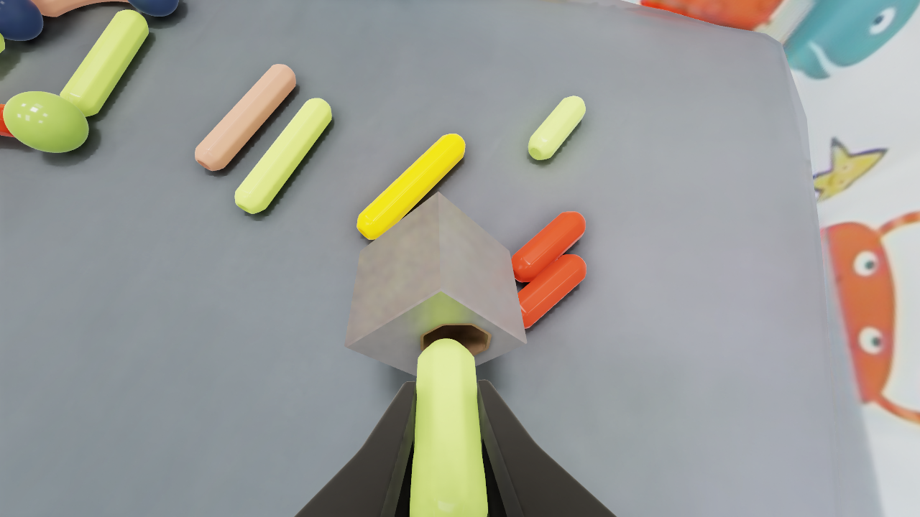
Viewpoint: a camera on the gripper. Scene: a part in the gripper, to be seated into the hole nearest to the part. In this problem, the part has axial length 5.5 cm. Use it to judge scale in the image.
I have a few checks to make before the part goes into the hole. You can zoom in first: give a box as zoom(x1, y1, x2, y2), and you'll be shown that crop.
zoom(290, 227, 580, 517)
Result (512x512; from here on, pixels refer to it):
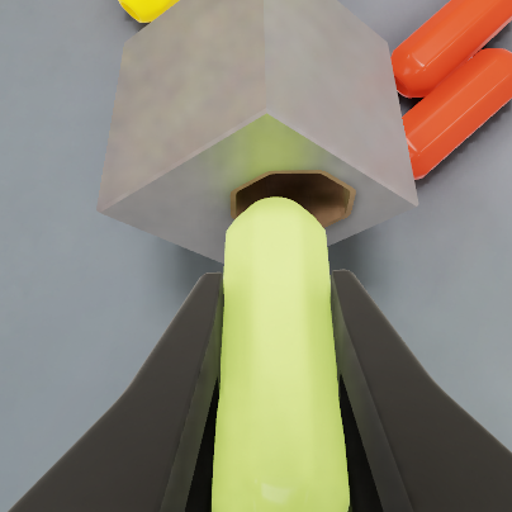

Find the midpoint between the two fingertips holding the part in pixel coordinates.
(277, 301)

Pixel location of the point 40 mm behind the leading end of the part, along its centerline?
(279, 442)

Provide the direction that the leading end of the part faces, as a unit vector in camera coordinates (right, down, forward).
[-0.04, -0.61, 0.79]

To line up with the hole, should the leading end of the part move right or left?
right

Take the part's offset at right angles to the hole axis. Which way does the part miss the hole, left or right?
left

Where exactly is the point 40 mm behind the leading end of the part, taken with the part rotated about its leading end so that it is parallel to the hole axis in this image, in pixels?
(282, 459)

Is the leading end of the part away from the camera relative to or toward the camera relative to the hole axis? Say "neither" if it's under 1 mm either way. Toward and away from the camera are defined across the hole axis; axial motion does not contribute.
away

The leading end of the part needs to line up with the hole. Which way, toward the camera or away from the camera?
toward

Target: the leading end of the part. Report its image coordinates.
(275, 215)

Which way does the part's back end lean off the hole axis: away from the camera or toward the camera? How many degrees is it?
toward, 10.4 degrees

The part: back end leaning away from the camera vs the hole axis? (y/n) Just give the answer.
no

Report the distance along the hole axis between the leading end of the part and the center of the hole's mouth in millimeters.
1.4 mm

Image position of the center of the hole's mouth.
(292, 204)

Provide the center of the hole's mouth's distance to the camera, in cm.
12.9 cm
